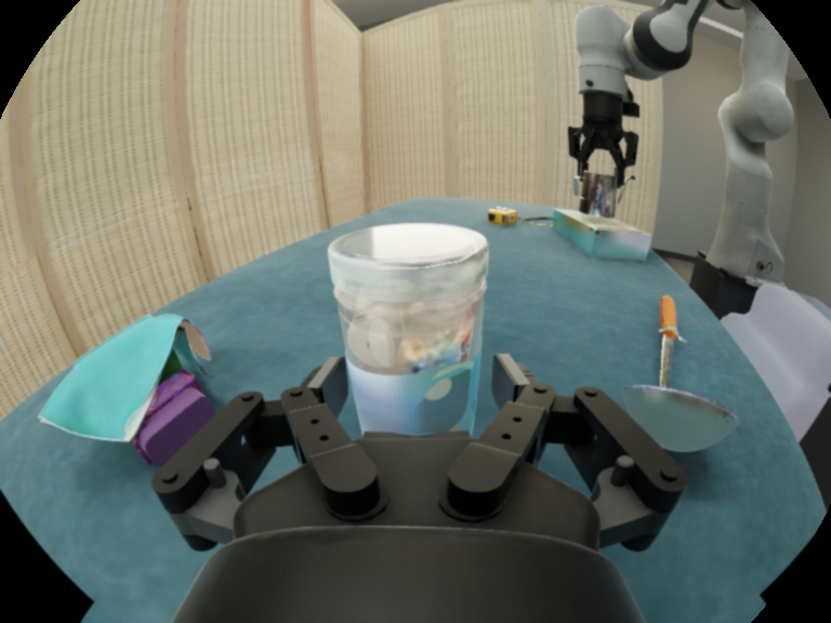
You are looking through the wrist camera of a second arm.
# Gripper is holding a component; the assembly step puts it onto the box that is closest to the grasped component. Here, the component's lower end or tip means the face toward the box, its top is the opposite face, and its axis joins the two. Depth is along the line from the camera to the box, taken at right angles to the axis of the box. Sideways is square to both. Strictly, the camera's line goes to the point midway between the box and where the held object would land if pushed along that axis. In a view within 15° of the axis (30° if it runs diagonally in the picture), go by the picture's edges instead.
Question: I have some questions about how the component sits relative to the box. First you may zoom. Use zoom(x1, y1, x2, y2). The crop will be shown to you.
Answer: zoom(520, 120, 690, 290)
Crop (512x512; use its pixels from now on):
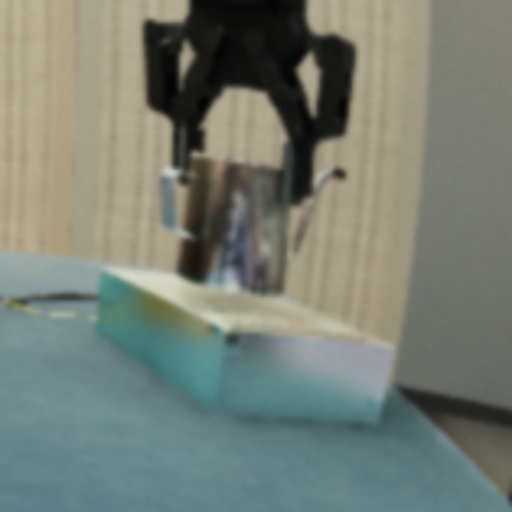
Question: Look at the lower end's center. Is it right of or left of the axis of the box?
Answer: Left
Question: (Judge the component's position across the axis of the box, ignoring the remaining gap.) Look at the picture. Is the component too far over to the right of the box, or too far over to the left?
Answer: left
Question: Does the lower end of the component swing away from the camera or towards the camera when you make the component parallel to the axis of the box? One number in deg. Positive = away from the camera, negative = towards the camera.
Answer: -1
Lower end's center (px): (229,284)
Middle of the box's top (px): (237,301)
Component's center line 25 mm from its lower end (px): (234,245)
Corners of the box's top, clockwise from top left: (100,267), (244,280), (395,347), (227,330)
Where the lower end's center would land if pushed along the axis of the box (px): (228,300)
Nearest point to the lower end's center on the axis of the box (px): (239,285)
